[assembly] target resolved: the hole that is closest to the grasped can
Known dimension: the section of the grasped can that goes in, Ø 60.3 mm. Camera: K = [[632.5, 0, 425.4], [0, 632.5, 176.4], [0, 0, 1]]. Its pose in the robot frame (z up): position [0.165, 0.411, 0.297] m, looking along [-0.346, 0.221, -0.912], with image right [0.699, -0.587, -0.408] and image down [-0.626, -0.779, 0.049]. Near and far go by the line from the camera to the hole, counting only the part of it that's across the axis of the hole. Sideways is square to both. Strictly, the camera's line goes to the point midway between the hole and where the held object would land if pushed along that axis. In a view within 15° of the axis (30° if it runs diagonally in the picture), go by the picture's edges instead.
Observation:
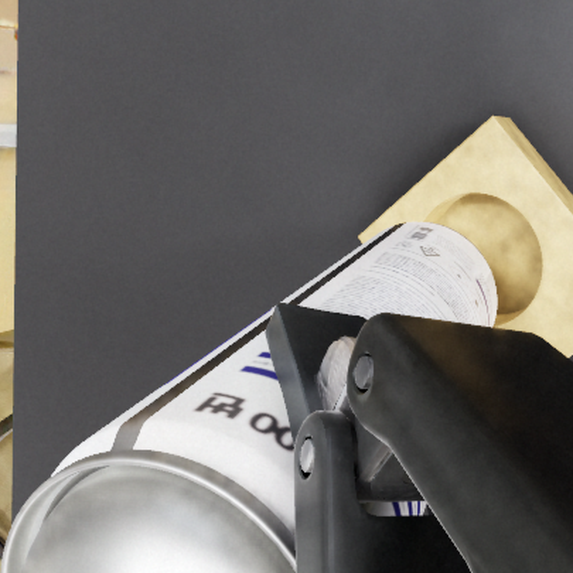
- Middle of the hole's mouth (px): (475, 260)
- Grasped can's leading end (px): (424, 292)
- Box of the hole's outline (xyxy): [414, 193, 542, 327]
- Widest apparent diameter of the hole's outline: 137 px
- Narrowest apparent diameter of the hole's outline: 125 px
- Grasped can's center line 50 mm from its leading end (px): (388, 339)
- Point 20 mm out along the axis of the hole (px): (460, 268)
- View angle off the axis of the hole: 22°
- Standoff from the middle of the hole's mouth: 40.0 mm
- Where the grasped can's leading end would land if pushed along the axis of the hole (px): (460, 273)
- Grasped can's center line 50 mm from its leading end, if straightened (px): (362, 324)
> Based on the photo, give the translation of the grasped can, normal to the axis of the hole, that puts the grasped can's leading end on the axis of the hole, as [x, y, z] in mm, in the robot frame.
[10.2, 0.3, 0.0]
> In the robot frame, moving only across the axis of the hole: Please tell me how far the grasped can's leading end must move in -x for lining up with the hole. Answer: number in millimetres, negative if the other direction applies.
-10.2
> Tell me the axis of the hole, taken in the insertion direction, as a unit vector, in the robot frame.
[0.00, 0.00, -1.00]
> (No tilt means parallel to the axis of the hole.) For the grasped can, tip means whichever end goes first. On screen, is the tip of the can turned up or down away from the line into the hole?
up
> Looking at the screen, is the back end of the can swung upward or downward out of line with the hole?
downward
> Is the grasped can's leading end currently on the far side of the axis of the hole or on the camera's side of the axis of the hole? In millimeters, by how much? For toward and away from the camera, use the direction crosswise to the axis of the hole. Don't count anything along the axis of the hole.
Far side, 9.9 mm
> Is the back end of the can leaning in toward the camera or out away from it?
toward
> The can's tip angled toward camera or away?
away
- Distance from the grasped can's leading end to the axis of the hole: 10.2 mm
